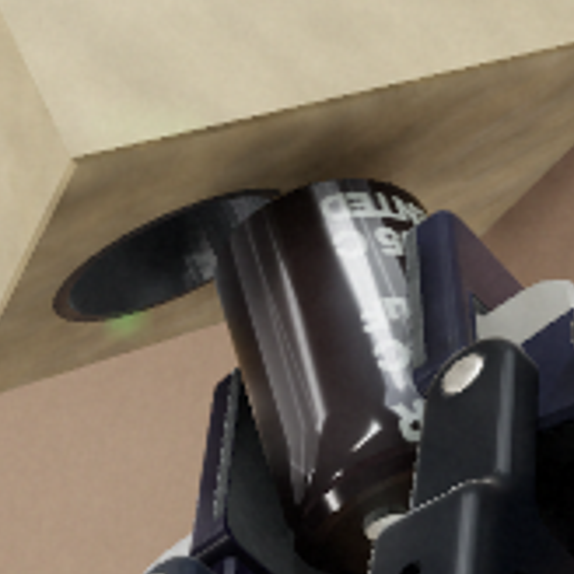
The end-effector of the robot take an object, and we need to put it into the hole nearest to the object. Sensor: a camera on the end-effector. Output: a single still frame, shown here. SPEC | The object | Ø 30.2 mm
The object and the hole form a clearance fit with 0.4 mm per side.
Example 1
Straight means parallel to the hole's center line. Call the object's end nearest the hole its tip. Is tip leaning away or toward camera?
away

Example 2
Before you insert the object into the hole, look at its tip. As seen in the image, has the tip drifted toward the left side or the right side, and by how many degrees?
The right side, 7.0 degrees

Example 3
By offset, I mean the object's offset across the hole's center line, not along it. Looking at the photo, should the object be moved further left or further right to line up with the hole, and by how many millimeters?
Further left, 18.0 mm
